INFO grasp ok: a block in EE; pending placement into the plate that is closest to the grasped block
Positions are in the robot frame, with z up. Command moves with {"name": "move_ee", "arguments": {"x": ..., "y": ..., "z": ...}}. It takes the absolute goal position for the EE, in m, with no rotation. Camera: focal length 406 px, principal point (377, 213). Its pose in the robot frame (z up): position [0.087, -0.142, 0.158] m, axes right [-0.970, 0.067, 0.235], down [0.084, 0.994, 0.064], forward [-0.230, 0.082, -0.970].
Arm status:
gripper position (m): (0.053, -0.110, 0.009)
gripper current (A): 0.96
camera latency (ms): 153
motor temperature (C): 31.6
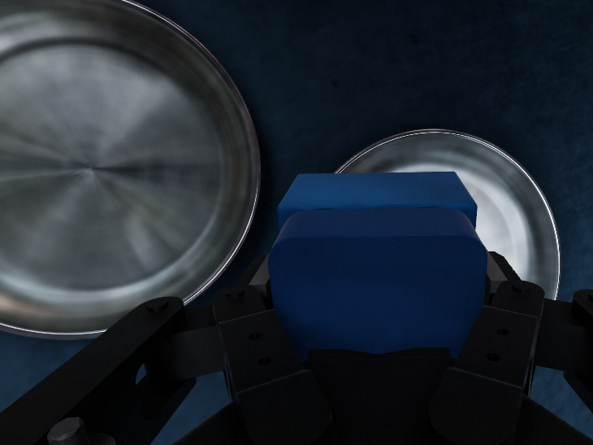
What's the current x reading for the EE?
0.053

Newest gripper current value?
0.96 A

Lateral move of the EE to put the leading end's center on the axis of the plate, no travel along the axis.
{"name": "move_ee", "arguments": {"x": 0.020, "y": -0.089, "z": 0.009}}
